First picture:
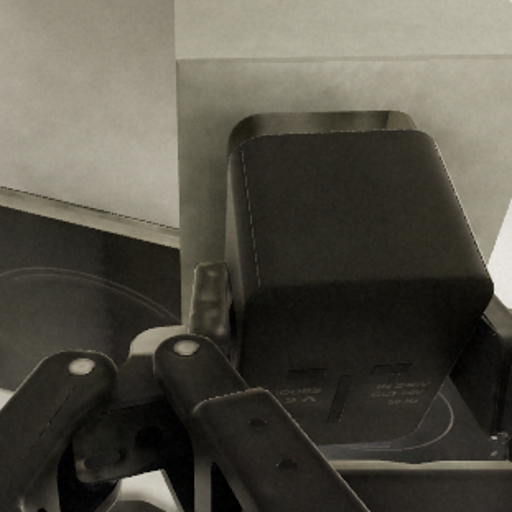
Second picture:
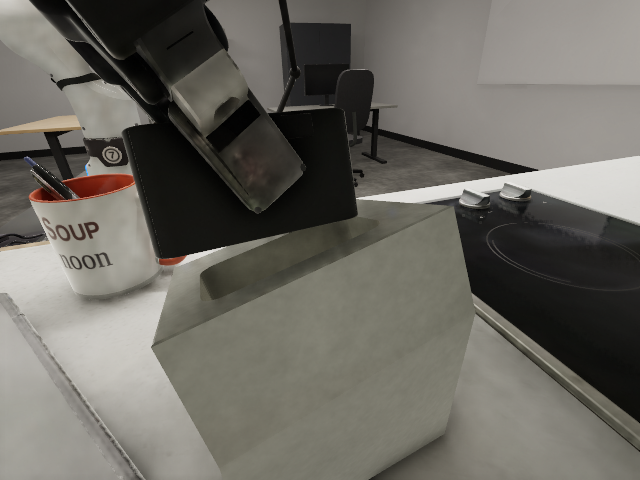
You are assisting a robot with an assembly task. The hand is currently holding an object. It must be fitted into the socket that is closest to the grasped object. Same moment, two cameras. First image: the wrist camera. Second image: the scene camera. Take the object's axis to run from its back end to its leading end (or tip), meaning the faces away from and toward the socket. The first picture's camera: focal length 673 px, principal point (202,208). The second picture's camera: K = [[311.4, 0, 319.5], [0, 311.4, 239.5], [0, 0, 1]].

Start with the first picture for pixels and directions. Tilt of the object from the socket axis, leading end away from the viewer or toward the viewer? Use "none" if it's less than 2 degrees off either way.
Toward

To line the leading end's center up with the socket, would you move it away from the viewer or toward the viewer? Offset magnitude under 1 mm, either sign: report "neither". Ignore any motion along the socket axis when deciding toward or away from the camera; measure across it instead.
Away

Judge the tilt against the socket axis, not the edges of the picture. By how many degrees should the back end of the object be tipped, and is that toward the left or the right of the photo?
2°, toward the right.

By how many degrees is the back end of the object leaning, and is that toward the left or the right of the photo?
2°, toward the left.

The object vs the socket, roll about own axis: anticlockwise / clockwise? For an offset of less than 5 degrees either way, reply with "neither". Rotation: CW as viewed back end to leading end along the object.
neither

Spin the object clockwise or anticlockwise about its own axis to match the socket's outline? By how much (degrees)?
Clockwise, 1 degree

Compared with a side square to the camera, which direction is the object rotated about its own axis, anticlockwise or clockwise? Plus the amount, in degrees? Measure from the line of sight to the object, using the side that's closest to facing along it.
Clockwise, 14 degrees
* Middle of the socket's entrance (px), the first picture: (311,229)
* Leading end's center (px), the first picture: (315,237)
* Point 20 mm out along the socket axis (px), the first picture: (324,279)
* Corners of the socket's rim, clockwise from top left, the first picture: (228,113), (424,109), (375,319), (222,324)
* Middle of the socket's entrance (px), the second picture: (285,248)
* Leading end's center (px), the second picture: (259,229)
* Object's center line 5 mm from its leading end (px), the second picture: (256,217)
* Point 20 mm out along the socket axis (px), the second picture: (269,205)
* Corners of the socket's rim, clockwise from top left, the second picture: (199,270), (337,212), (388,222), (200,307)
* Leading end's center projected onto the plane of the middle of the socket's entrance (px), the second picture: (269,256)
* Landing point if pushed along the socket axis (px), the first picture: (308,207)

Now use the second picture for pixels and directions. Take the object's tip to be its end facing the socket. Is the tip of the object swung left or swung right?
It's swung left.

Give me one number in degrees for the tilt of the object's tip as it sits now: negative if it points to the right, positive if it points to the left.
+10°
